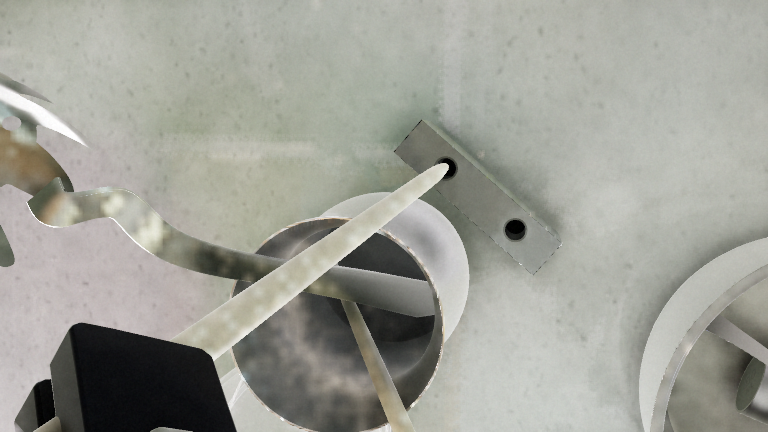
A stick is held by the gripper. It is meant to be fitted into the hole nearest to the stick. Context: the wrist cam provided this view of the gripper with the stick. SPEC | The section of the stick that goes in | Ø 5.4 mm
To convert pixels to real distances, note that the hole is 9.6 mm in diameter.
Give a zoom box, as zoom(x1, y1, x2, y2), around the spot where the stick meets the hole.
zoom(400, 100, 500, 200)
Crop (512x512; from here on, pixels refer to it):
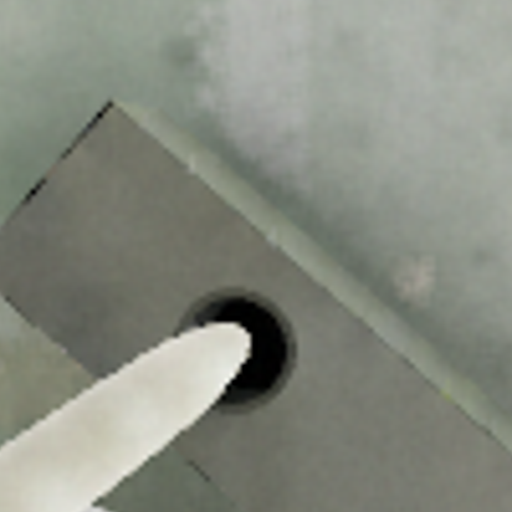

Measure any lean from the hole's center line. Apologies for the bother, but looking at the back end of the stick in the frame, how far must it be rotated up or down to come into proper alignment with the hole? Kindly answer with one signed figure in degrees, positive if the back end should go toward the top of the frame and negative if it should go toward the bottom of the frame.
+7°

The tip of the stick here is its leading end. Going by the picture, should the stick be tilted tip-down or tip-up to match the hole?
tip-down

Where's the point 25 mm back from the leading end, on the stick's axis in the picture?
[148, 402]

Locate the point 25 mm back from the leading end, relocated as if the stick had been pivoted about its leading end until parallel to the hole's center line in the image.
[201, 351]

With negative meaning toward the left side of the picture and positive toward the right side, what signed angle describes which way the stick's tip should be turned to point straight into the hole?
-8°

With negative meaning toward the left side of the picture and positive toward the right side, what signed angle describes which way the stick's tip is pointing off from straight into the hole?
+8°

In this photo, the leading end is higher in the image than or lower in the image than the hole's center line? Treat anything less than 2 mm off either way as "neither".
higher

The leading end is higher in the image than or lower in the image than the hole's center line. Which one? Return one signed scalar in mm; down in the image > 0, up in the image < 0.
-4.1

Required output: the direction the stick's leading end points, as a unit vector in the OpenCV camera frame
[0.28, -0.21, 0.94]

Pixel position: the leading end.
[233, 340]

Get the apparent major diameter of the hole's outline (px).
106

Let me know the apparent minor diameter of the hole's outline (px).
104

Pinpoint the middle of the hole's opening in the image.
[233, 350]

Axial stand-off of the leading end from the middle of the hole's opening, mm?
Unclear from nearly end-on: probably 94 to 138 mm. A side view would help.

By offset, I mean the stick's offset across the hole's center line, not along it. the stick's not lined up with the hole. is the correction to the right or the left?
to the left

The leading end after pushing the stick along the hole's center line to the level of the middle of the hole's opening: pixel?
[330, 306]

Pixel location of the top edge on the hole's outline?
[234, 297]
